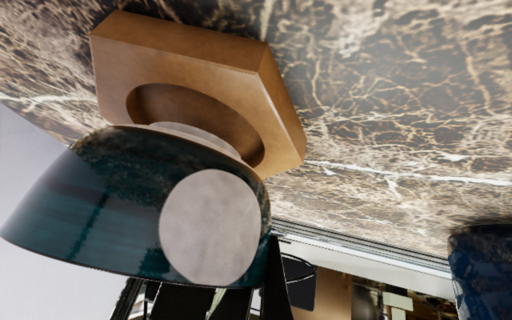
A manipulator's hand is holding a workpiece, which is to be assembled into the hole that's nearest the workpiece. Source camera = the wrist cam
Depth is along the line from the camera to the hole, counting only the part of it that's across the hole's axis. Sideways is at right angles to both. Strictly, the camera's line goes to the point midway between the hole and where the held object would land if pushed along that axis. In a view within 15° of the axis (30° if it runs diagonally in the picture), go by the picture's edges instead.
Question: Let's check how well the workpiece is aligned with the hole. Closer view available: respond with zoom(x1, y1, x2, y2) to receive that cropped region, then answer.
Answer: zoom(80, 0, 370, 290)
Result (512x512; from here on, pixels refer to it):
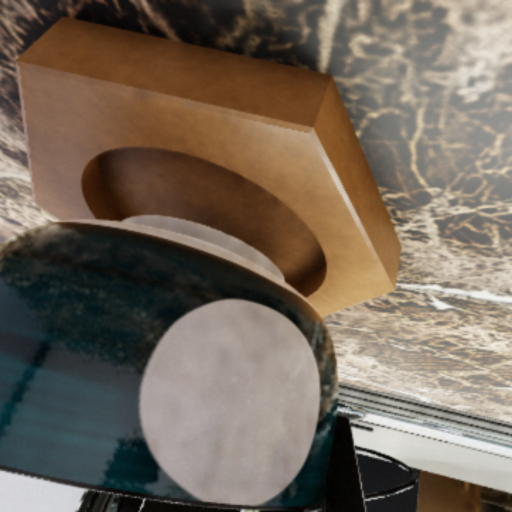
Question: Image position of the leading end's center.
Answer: (205, 261)
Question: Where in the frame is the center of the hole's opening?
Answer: (208, 246)
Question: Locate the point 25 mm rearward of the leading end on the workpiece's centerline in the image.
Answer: (180, 328)
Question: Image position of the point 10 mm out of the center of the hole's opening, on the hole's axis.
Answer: (197, 270)
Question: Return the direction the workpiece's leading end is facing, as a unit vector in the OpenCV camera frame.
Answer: [0.22, -0.90, 0.37]
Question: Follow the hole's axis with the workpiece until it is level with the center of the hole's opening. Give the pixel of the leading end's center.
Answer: (209, 253)
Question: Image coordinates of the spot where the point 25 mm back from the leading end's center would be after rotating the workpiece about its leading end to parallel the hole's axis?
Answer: (176, 325)
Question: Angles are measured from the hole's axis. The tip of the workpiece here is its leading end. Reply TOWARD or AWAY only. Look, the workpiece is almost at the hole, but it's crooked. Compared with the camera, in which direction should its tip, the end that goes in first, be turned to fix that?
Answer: AWAY
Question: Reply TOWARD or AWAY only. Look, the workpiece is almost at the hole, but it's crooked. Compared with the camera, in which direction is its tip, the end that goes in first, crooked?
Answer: TOWARD
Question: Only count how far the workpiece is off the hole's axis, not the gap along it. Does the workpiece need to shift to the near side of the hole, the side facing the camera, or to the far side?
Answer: near
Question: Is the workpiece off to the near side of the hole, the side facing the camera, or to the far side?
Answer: far
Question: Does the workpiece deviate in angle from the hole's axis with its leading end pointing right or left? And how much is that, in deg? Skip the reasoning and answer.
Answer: 3 degrees left
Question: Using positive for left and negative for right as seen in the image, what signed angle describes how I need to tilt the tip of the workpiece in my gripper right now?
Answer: -3°
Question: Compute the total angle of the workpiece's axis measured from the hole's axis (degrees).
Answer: 6
